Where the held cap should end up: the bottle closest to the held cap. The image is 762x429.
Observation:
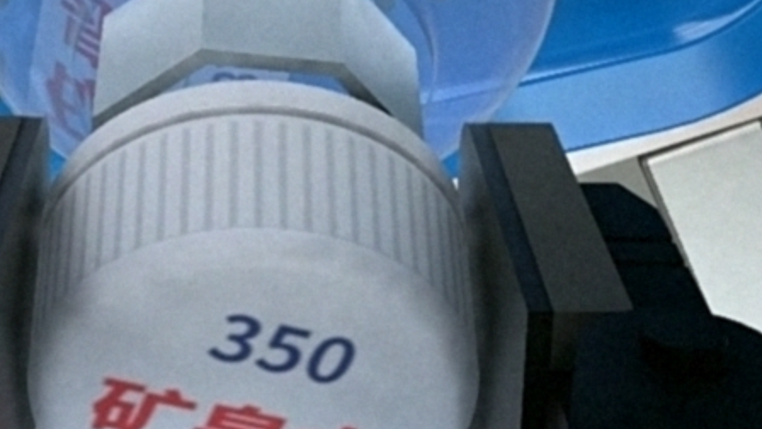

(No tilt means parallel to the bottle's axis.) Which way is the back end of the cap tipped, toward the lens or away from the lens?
Away from the lens

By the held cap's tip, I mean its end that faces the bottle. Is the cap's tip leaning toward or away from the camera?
It's leaning toward the camera.

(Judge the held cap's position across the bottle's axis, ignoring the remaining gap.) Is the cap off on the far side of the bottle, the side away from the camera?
Yes

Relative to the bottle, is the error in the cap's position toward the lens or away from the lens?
Away from the lens
